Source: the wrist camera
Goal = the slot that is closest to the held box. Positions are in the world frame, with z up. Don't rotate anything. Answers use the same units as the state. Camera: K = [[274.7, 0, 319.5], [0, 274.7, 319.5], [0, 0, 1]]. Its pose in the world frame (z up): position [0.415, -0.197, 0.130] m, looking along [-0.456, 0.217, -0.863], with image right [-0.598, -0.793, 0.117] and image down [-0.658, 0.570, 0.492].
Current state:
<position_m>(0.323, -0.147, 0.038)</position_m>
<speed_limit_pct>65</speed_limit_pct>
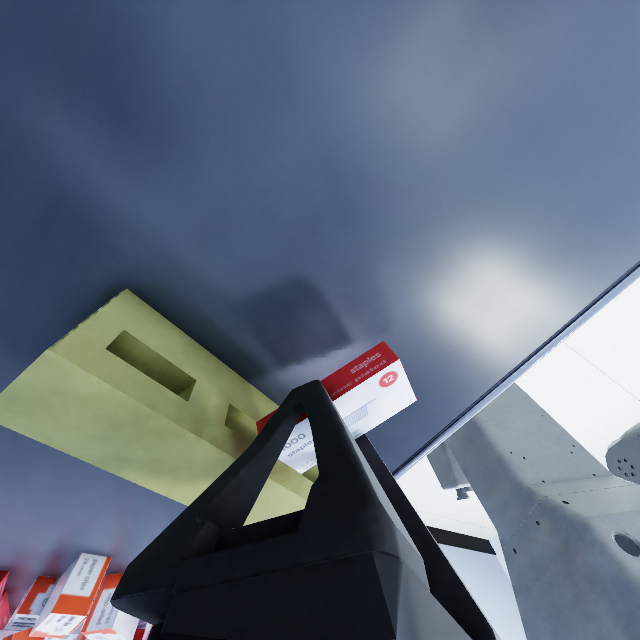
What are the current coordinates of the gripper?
(0.323, -0.147, 0.038)
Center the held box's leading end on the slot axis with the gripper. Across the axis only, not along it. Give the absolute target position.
(0.329, -0.147, 0.025)
